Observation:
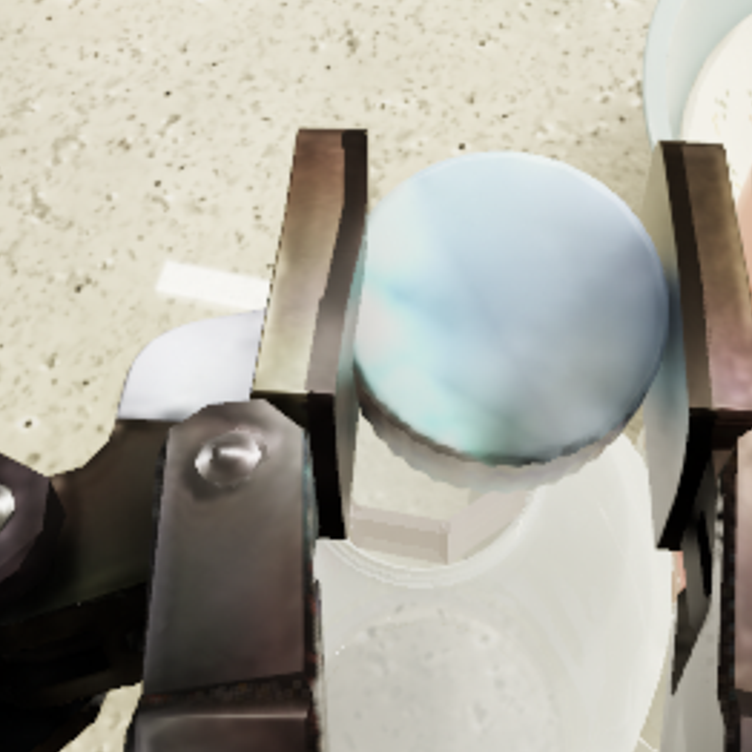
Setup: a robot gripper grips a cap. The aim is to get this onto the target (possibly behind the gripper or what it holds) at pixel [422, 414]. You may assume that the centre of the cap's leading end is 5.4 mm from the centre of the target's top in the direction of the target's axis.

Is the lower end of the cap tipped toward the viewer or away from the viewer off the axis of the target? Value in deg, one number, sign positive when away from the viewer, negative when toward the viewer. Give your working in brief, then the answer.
If it were straight, the cap would be seen about 26° from end-on
It's seen about 17° from end-on
Its upper end leans 26 - 17 = 9° toward the viewer, so its lower end points away from the viewer
Final answer: 9

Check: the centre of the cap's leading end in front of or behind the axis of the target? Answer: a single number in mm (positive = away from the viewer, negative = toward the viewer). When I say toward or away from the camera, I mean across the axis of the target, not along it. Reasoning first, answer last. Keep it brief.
Lower end at [495, 342], target at [422, 414]
Gap along the axis ≈ 5.4 mm
Pushed straight on, it lands at [493, 363]
Its miss has a component of 54.2 px away from the viewer
Scale that way ≈ 8.4 px/mm
Offset = 54.2 / 8.4 = 6.5 mm
Final answer: 6.5

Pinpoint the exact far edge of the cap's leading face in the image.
[501, 202]

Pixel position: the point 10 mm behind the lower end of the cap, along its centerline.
[501, 312]

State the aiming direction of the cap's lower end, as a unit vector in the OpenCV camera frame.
[-0.01, 0.35, 0.94]

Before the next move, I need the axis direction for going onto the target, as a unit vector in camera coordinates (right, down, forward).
[-0.01, 0.50, 0.87]

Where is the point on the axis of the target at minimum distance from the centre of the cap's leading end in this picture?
[421, 393]

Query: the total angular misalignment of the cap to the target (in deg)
9
